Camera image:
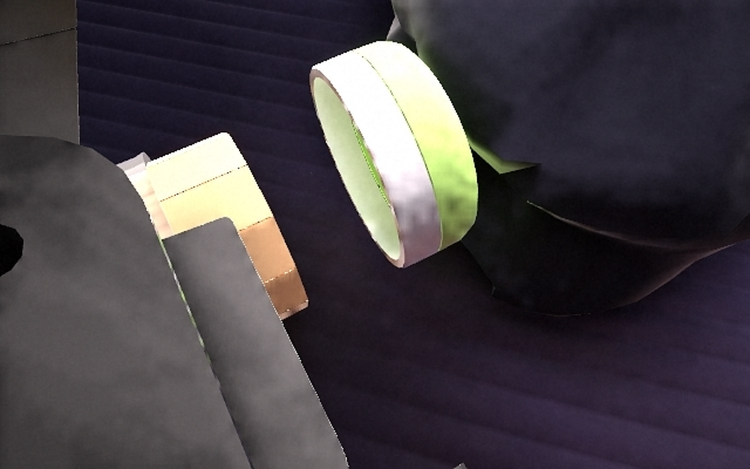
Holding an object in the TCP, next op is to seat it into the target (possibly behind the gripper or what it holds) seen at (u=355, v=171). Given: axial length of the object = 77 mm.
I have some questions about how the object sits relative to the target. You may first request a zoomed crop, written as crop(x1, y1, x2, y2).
crop(110, 0, 490, 380)
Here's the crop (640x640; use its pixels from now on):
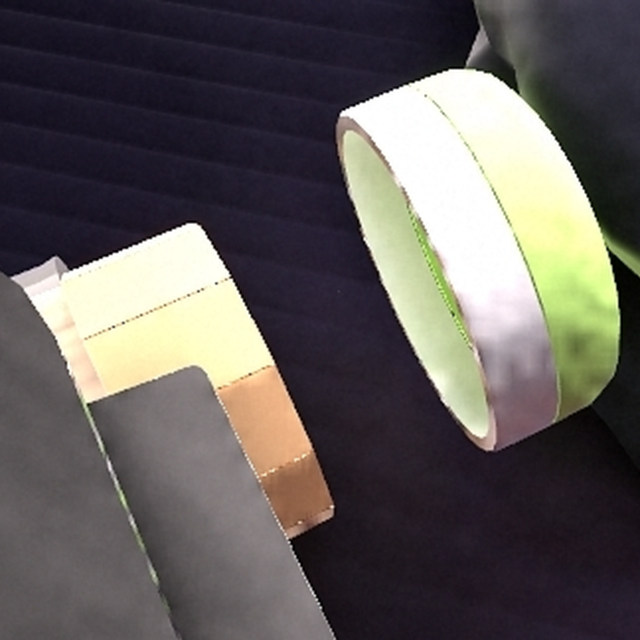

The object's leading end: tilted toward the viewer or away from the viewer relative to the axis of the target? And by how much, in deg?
Away, 5 degrees

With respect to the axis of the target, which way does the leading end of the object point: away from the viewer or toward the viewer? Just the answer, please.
Away

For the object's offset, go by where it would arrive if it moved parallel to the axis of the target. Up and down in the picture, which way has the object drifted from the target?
Down

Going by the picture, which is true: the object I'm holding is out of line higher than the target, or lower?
lower

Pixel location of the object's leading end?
(263, 372)

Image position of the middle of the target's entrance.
(412, 289)

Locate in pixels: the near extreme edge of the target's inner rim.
(443, 274)

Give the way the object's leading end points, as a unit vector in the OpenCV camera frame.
[0.87, -0.42, 0.24]

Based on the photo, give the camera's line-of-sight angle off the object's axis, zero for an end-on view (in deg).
86 degrees

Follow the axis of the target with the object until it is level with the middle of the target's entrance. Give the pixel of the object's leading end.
(417, 303)

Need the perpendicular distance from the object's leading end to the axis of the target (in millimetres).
2.1 mm
